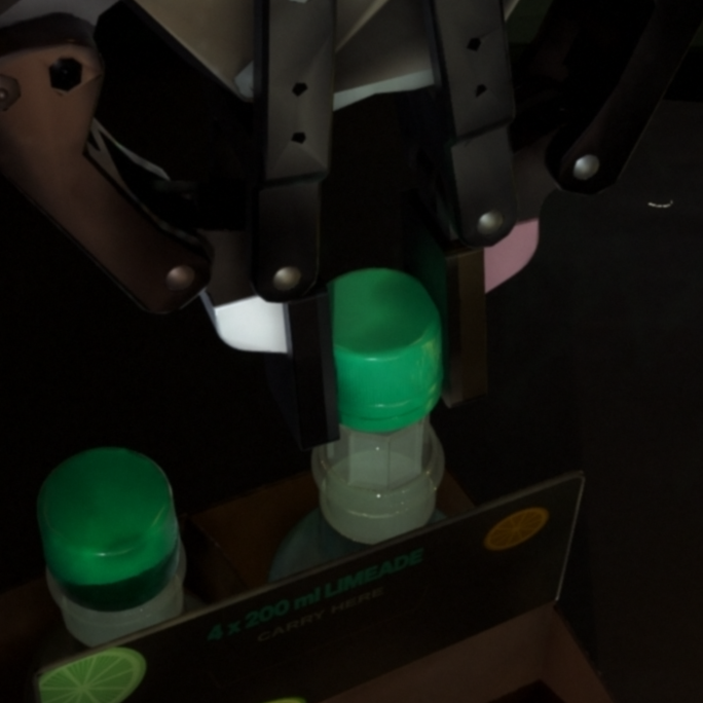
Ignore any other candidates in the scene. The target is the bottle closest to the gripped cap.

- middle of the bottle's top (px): (378,400)
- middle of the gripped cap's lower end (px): (378,384)
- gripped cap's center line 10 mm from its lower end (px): (376,348)
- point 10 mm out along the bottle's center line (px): (379,368)
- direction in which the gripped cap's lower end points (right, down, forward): [0.04, 0.70, 0.71]
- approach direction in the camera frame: [-0.01, 0.63, 0.78]
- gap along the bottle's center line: 4 mm
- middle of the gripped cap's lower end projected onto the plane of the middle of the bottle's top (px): (378,397)
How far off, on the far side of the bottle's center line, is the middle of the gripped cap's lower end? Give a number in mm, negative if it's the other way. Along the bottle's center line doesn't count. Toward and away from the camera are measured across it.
+1
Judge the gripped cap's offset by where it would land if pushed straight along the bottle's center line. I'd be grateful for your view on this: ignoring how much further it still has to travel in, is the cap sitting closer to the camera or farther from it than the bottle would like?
farther
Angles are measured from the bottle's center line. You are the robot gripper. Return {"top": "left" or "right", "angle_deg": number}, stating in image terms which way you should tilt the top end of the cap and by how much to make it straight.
{"top": "right", "angle_deg": 3}
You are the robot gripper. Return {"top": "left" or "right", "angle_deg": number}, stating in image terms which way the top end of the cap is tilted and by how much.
{"top": "left", "angle_deg": 3}
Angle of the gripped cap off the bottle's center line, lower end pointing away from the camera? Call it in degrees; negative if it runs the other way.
-6
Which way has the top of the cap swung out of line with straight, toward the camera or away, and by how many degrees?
Away from the camera, 6°
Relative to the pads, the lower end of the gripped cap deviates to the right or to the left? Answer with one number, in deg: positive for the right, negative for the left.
+1
